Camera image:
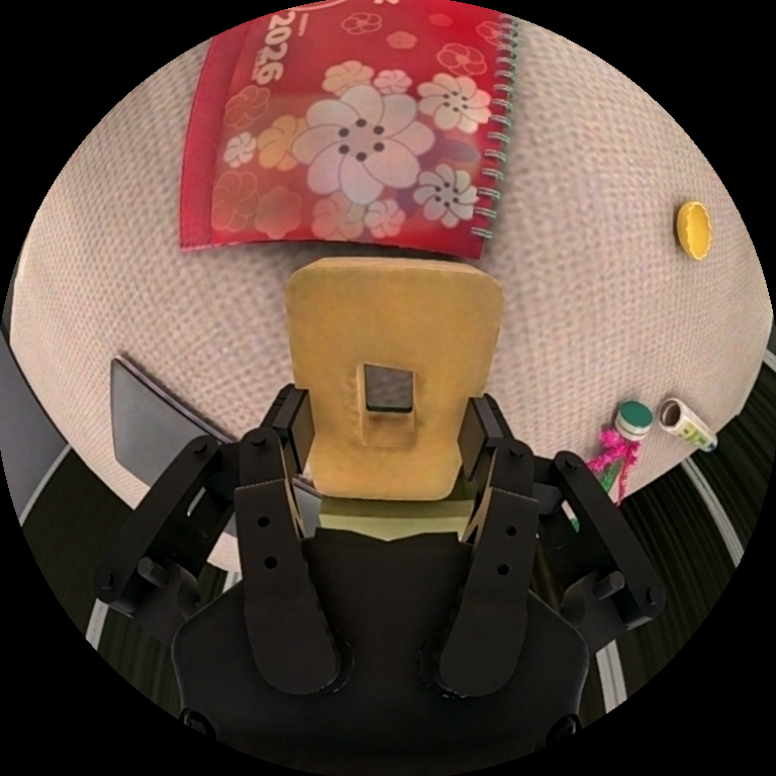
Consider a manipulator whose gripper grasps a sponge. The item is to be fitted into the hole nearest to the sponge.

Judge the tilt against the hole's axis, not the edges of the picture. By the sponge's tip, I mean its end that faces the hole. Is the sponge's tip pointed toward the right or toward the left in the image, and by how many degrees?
Toward the right, 2°
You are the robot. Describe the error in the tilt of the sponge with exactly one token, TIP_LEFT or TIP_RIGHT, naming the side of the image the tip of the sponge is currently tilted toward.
TIP_RIGHT
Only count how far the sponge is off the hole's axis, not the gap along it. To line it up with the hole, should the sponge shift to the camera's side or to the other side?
the other side
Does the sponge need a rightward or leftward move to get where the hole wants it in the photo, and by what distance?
Rightward, 18.3 mm
